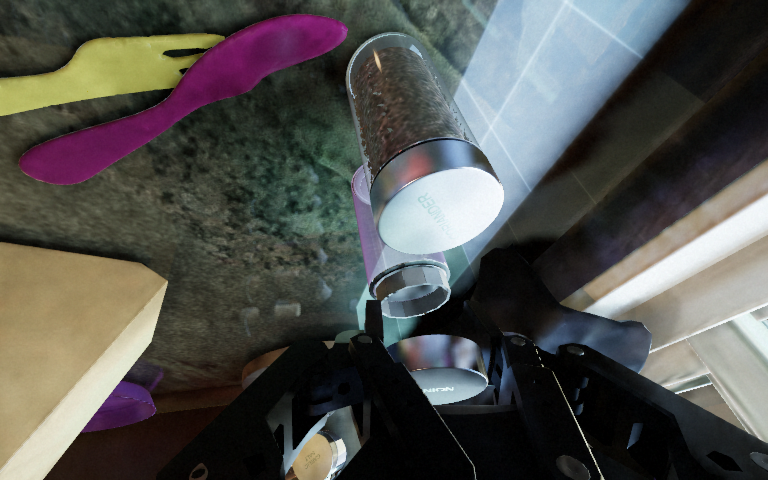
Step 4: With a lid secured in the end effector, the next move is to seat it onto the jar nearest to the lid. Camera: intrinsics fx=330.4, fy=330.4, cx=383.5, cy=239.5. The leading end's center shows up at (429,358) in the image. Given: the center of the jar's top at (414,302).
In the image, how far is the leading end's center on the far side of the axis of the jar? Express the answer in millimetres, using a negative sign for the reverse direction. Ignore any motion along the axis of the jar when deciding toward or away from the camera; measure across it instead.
-10.4
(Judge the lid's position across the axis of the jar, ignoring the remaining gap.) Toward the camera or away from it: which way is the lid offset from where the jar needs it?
Toward
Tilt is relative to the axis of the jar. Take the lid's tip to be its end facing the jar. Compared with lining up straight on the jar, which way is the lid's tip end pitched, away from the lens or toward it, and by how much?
Away from the lens, 8°
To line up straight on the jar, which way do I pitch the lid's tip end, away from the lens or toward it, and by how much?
Toward the lens, 8°
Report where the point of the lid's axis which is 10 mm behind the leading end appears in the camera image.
(432,382)
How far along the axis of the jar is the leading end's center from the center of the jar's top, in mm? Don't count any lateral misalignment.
30.8 mm
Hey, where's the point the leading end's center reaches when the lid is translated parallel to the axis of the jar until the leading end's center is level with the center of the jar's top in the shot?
(412,293)
